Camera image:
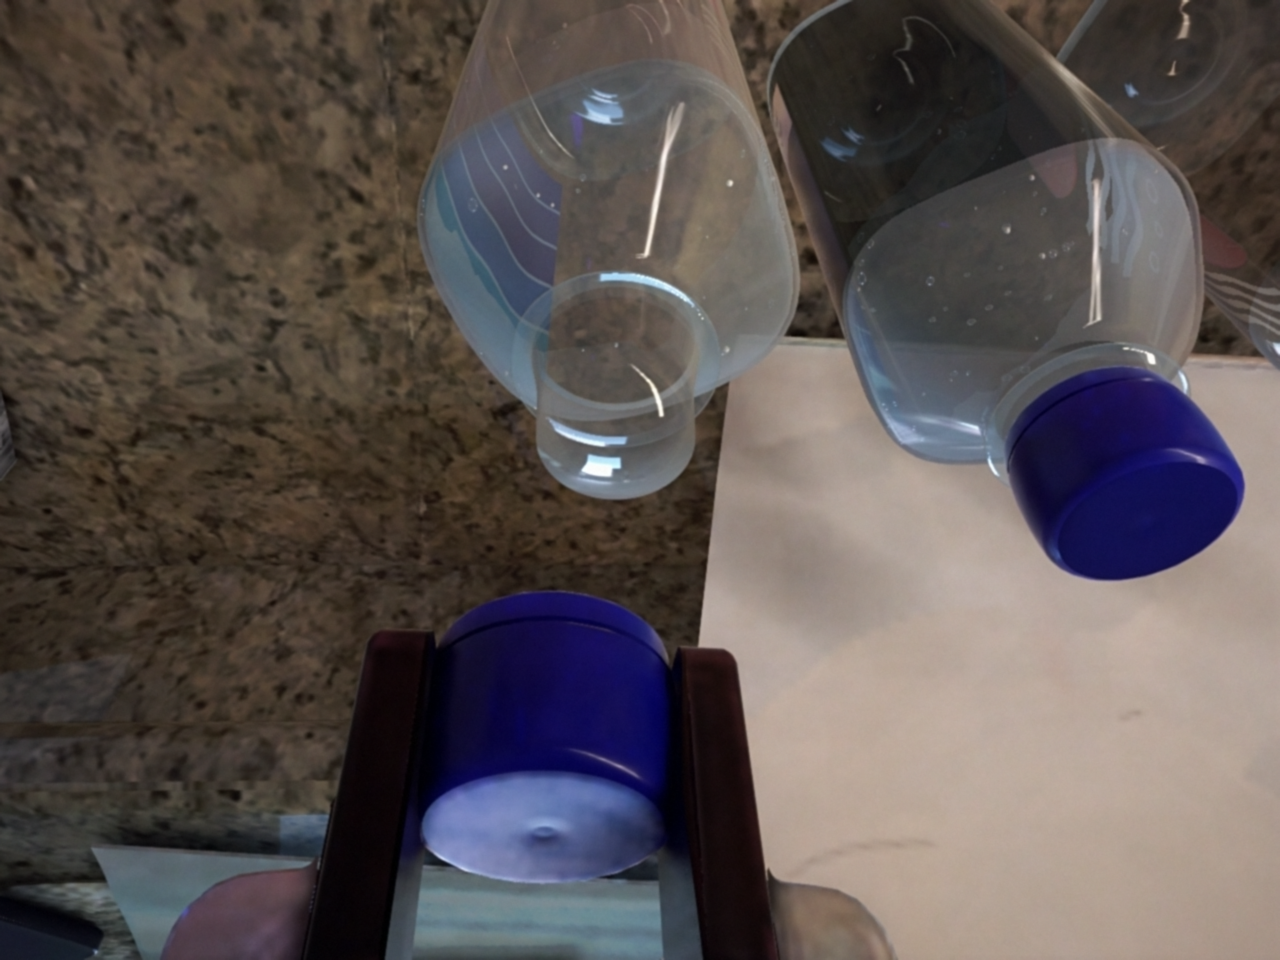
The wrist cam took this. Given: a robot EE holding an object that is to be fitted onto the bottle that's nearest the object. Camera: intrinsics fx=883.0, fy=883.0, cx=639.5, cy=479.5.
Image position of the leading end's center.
(552, 661)

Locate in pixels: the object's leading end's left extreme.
(435, 660)

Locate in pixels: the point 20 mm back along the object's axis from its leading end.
(545, 816)

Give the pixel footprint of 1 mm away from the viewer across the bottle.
5.3

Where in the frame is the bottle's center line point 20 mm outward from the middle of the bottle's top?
(616, 545)

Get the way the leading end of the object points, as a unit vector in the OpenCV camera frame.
[-0.03, -0.68, 0.73]

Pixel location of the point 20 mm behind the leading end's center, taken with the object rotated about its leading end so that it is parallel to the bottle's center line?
(543, 816)

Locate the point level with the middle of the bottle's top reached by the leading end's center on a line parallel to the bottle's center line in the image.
(562, 490)

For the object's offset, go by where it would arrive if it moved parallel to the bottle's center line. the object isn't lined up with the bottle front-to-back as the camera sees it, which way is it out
back, away from the camera

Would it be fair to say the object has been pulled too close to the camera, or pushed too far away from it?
pushed

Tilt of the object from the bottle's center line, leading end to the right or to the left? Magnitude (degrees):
0°
